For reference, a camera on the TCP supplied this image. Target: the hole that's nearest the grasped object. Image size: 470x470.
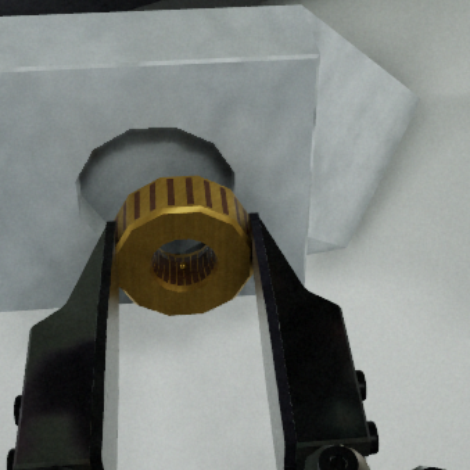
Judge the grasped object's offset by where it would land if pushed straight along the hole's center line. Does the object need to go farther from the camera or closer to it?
Closer to the camera, by 5.7 mm.

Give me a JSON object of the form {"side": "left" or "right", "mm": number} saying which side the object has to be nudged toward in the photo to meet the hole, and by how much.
{"side": "left", "mm": 4.8}

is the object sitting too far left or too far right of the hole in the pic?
too far right
